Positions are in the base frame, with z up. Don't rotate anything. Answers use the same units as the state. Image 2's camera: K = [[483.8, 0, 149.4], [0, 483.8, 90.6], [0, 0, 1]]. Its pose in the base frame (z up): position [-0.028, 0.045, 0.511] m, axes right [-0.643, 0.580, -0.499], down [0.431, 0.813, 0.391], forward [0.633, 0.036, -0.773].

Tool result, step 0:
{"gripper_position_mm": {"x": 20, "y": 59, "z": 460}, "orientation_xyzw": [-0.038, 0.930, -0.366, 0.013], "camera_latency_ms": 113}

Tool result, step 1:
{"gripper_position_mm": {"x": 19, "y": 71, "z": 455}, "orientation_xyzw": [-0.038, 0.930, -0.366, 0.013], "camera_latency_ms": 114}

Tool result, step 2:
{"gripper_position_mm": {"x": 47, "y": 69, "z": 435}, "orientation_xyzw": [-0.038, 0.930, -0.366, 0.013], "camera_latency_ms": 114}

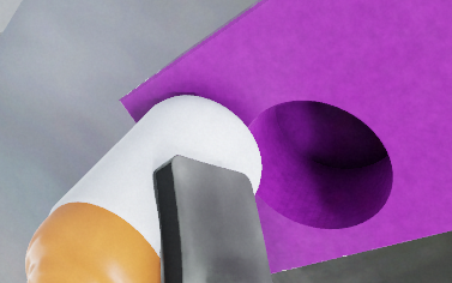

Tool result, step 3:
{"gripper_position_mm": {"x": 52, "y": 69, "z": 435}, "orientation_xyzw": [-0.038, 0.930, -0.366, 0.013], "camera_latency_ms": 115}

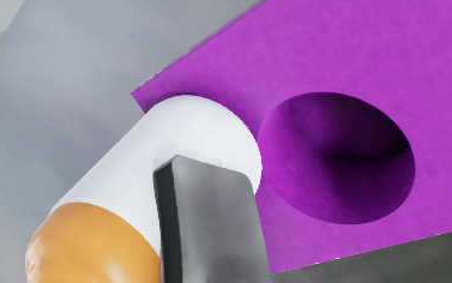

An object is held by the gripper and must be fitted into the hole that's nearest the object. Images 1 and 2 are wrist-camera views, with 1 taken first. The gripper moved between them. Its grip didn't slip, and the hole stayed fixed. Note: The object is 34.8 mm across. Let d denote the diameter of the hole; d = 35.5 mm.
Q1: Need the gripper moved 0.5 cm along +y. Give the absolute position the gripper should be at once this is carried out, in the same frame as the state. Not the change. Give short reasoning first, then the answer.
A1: Now at {"x": 52, "y": 69, "z": 435}
Move by {"x": 0, "y": 5, "z": 0}
x: 52 + 0 = 52
y: 69 + 5 = 74
z: 435 + 0 = 435
Answer: {"x": 52, "y": 74, "z": 435}
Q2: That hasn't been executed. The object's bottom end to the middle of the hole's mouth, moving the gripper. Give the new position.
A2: {"x": 24, "y": 85, "z": 433}
